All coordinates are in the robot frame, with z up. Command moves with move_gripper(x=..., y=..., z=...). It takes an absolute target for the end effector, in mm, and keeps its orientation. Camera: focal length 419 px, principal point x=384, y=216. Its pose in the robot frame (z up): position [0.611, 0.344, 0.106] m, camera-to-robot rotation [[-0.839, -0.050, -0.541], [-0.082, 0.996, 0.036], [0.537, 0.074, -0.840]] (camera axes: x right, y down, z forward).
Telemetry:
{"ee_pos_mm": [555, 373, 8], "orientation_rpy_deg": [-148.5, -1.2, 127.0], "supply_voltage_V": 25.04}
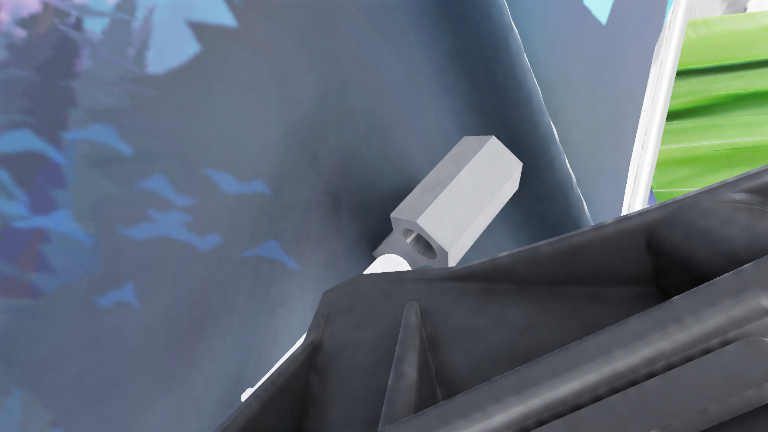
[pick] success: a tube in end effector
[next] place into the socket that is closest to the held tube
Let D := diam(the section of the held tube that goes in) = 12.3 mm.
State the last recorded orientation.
[-148.5, -1.2, 127.0]
